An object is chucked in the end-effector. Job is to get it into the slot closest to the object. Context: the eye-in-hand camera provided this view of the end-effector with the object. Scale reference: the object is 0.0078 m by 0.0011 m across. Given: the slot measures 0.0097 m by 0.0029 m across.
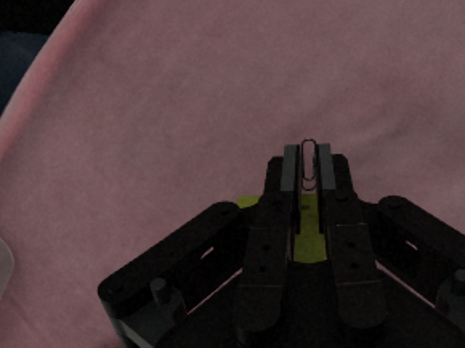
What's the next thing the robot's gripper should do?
Swing the object's tail end 5° to the left, pivoting on its leading end. Twist it 13° clockwise, as seen from its tail end. Shift the object 5.7 mm to the left and 8.8 mm nearer to the camera. Then push it straight in.

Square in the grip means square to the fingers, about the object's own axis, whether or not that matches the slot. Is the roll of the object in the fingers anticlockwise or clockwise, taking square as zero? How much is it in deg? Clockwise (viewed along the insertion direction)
Hard to tell from this view: probably between 8° clockwise and 27° anticlockwise. A closer look or another angle would help.

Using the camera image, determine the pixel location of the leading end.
(309, 190)

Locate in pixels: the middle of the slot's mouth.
(299, 207)

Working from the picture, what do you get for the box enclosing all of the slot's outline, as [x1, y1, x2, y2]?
[288, 205, 309, 209]

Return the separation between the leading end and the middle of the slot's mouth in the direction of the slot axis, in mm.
2.3 mm

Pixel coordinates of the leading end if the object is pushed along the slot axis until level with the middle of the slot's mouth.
(310, 194)
